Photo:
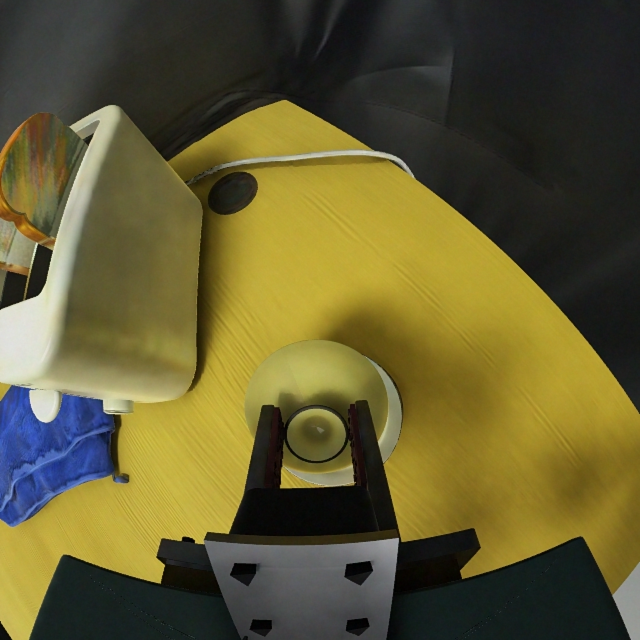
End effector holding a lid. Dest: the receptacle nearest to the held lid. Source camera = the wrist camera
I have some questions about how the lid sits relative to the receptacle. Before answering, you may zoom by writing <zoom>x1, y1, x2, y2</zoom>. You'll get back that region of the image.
<zoom>190, 250, 480, 540</zoom>
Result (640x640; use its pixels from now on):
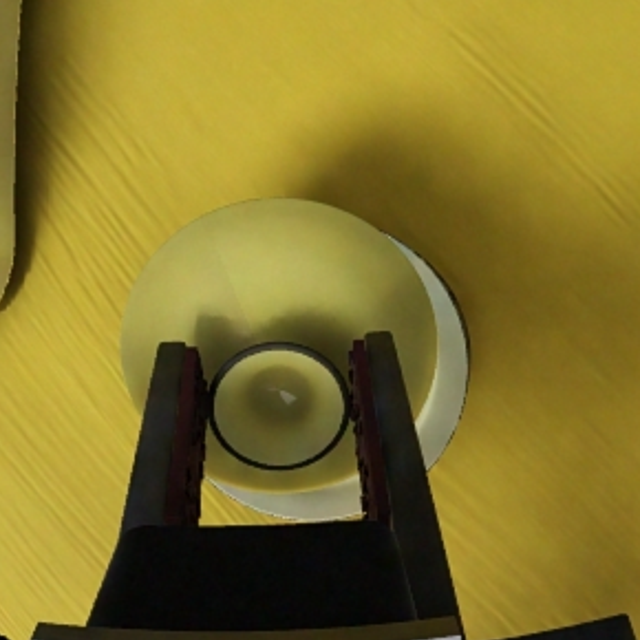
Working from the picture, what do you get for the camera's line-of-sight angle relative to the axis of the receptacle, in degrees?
6.7°
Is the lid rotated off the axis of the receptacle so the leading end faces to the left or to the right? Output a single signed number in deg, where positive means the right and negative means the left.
-7.9
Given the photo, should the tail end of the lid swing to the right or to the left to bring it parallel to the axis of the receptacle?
left
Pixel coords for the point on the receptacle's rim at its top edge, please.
[309, 220]
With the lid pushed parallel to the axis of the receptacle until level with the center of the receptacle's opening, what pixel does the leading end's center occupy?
[298, 351]
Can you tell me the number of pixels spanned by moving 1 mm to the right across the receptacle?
3.5
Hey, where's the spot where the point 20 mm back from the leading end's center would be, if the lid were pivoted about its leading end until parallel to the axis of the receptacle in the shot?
[264, 357]
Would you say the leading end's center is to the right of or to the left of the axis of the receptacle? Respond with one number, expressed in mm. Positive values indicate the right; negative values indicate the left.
-3.3
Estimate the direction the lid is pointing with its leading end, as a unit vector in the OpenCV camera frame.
[-0.01, -0.07, 1.00]
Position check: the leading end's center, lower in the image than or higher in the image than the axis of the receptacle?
higher
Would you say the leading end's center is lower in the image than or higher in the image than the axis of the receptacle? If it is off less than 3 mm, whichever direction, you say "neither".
higher
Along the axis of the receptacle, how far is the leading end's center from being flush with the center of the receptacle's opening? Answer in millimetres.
Hard to tell when looking along the axis: probably 21 to 42 mm. A side view would help.
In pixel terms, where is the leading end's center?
[279, 354]
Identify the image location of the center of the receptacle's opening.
[309, 369]
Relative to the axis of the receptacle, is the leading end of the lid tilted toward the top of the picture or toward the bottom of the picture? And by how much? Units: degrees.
up, 18.6°
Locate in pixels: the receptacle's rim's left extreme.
[163, 366]
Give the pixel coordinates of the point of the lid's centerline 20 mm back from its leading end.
[278, 388]
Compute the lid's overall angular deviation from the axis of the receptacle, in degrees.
20.4°
